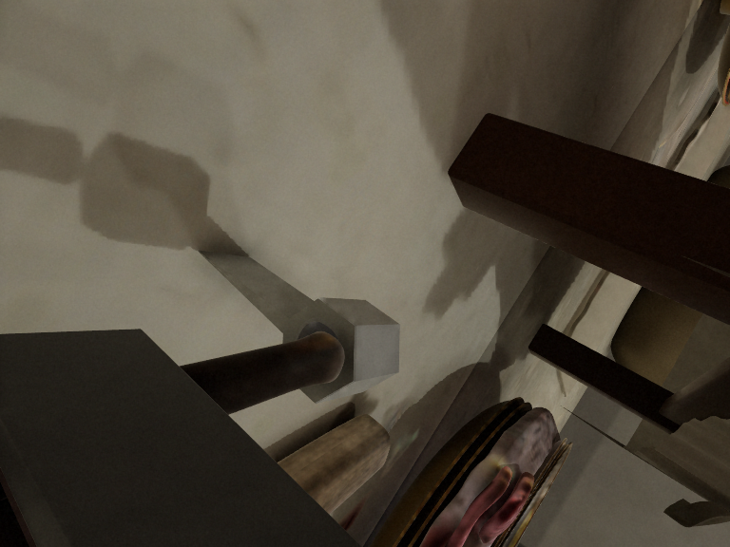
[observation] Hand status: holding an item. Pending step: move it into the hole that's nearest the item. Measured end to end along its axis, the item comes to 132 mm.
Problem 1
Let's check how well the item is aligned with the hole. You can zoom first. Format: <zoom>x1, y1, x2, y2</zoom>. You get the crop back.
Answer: <zoom>70, 180, 400, 510</zoom>
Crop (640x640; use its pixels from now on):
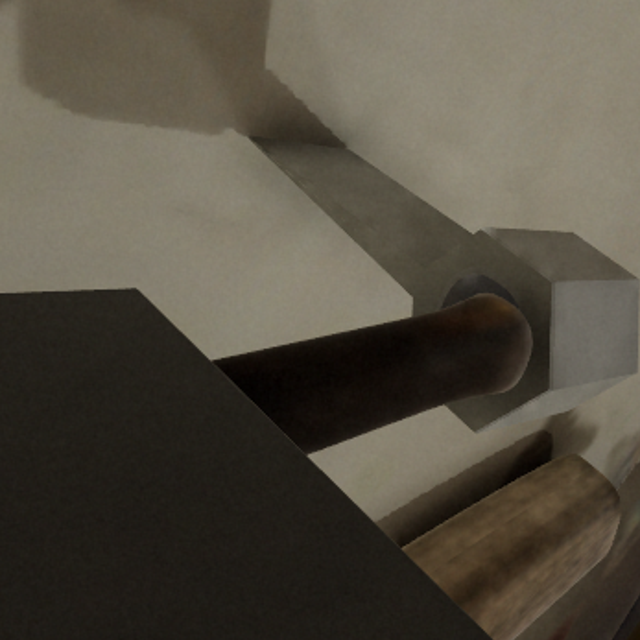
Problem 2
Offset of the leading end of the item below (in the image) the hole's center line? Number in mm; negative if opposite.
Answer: 1.6
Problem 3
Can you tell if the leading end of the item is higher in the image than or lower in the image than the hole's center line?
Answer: lower
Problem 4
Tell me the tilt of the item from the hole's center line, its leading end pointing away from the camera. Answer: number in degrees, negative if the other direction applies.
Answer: 2
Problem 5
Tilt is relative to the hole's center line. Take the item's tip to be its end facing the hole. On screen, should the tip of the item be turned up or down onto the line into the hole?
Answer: down
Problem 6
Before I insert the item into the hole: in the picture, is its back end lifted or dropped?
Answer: Dropped
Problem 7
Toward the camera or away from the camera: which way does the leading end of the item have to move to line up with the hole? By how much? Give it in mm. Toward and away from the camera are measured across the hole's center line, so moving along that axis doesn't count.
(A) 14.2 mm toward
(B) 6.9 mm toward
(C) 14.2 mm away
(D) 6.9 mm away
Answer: D
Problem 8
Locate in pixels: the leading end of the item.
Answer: (496, 341)
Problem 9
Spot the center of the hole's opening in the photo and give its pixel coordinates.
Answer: (477, 329)
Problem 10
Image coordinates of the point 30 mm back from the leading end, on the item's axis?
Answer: (315, 394)
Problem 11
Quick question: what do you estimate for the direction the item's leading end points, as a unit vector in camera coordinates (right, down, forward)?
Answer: [0.48, -0.01, 0.88]
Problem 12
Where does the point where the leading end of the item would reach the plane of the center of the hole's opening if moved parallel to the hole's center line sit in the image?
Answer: (521, 338)
